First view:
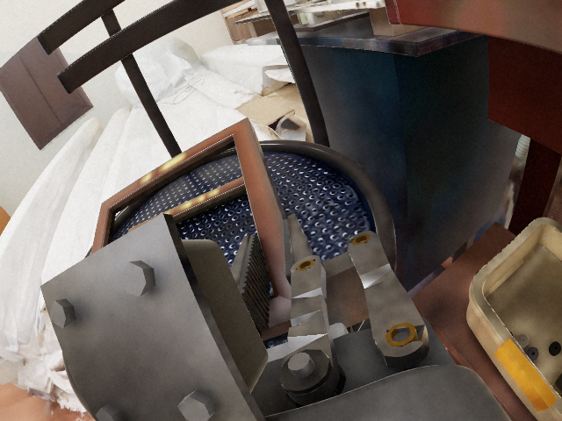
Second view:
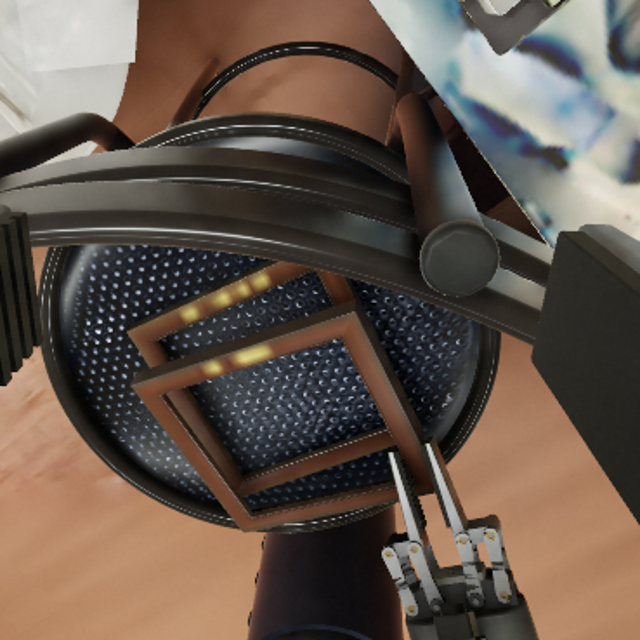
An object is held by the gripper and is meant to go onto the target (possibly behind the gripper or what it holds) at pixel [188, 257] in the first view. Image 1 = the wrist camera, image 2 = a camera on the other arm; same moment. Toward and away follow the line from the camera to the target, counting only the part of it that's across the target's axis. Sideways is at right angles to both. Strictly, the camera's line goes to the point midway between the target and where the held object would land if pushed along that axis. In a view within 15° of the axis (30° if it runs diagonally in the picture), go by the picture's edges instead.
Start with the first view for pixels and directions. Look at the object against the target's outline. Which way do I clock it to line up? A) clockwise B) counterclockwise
B
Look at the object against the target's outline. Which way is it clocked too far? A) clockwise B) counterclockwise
A
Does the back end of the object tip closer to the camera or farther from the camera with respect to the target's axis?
Closer
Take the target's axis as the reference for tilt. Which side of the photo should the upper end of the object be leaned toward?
The right.
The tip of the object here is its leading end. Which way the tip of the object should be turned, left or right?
It should be turned to the left.
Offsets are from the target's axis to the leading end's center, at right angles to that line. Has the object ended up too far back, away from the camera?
No
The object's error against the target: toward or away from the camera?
Toward
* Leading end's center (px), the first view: [173, 247]
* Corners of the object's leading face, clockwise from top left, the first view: [110, 210], [254, 128], [323, 318], [95, 383]
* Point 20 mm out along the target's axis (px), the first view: [176, 243]
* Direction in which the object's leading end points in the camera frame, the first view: [0.36, 0.56, 0.75]
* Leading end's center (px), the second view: [292, 426]
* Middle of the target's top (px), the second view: [275, 384]
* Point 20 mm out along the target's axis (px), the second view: [272, 397]
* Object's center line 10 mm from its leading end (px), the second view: [291, 435]
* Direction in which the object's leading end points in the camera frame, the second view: [0.14, -0.62, 0.77]
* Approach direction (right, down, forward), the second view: [0.14, -0.46, 0.88]
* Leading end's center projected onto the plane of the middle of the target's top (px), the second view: [296, 402]
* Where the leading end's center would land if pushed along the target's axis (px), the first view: [196, 273]
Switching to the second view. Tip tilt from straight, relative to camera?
11° toward the camera.
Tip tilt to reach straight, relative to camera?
11° away from the camera.
